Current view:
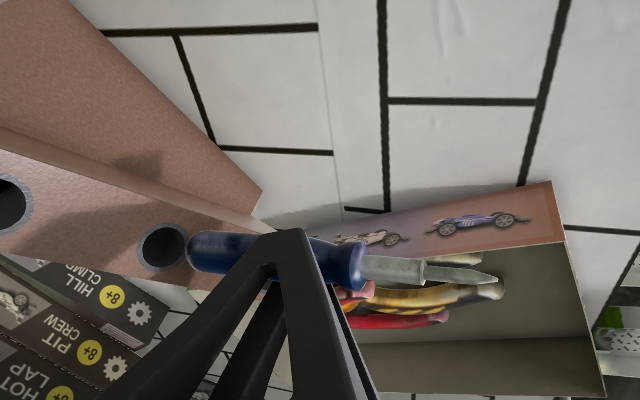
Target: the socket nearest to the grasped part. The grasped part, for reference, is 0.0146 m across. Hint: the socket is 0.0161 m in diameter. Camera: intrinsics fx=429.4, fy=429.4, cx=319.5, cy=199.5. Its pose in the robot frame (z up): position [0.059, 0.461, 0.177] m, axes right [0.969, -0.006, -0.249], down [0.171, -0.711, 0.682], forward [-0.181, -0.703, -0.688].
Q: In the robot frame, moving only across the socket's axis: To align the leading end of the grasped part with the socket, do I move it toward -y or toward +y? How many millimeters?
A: 1 mm -y
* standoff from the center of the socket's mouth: 16 mm
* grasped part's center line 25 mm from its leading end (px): x=250, y=255
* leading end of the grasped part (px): x=194, y=250
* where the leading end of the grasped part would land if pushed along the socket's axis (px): x=177, y=235
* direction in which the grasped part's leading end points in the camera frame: [-0.87, -0.01, 0.50]
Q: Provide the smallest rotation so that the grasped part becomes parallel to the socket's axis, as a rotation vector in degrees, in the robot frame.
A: [8, -23, 3]
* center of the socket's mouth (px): x=164, y=247
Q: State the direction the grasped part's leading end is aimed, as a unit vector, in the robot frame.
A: [-0.93, -0.33, -0.13]
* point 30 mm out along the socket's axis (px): x=196, y=279
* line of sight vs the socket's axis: 29.3 degrees
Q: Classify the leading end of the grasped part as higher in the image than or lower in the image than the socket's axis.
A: higher
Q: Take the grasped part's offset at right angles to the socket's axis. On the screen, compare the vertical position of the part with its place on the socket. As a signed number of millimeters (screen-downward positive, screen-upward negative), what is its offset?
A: -3 mm
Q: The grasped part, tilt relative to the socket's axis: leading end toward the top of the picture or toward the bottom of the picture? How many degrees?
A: 8.9 degrees down
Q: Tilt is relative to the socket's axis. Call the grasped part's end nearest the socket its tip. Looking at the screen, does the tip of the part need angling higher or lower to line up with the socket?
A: Higher
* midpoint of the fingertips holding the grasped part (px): x=292, y=250
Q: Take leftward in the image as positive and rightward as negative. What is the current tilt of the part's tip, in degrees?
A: 22.8°
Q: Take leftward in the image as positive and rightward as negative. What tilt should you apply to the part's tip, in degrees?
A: -22.8°
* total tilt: 24.7 degrees
